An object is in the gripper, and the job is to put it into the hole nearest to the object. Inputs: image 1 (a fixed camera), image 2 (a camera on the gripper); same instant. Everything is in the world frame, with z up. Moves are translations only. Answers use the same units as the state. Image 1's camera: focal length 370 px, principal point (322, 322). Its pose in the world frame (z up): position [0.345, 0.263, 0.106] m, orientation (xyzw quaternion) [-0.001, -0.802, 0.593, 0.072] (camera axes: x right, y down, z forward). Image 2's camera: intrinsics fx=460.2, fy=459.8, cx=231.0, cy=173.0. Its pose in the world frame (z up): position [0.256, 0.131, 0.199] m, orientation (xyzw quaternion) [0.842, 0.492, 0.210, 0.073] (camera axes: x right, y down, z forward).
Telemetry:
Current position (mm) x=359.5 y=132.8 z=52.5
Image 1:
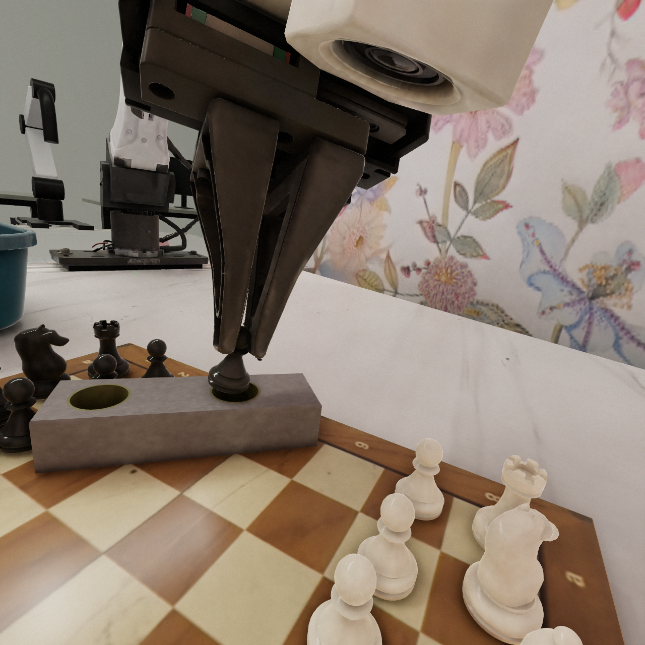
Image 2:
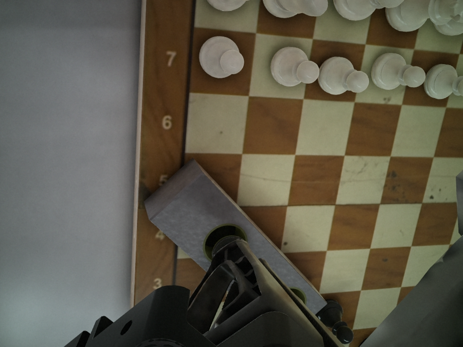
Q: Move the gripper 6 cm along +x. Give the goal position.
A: x=419.5 y=132.8 z=52.5
